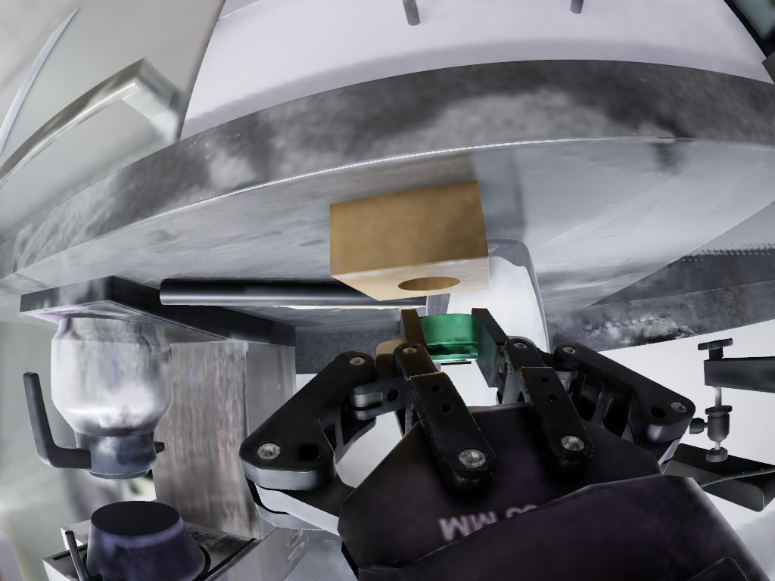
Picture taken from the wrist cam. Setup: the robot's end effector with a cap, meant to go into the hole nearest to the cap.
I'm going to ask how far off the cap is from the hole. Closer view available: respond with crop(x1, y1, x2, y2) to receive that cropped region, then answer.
crop(340, 210, 530, 400)
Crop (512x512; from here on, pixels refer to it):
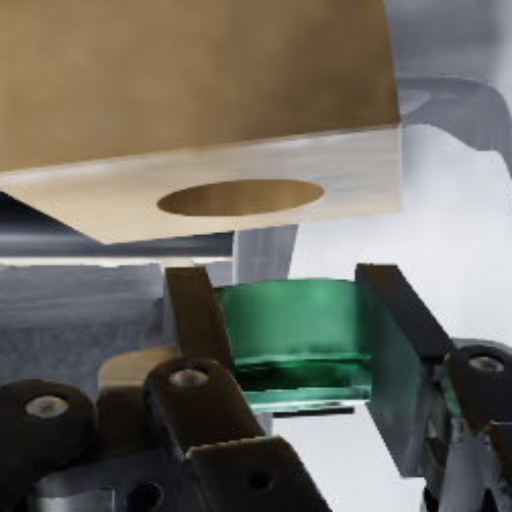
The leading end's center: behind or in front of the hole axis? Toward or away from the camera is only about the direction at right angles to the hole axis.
In front
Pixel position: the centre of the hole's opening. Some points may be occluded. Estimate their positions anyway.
[240, 199]
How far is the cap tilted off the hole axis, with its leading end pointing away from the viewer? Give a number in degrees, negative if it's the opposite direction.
+3
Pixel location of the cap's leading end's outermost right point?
[368, 287]
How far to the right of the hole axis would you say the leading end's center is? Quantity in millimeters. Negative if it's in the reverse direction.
+6.1
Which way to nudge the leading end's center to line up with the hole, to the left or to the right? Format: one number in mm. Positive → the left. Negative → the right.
+6.1
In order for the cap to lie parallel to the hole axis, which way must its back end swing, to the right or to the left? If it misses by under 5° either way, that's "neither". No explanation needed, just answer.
neither
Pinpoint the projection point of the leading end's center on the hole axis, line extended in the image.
[248, 305]
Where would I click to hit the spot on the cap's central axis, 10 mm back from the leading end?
[285, 350]
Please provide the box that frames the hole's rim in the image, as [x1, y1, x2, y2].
[156, 178, 324, 217]
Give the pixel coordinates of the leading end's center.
[281, 293]
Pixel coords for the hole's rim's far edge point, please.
[243, 215]
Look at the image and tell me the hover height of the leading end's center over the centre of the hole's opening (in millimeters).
20.8
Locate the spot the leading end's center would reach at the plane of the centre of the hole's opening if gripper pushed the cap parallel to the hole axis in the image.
[271, 178]
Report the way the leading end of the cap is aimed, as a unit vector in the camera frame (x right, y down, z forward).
[-0.03, -0.97, 0.25]
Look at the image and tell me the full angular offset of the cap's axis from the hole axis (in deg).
3
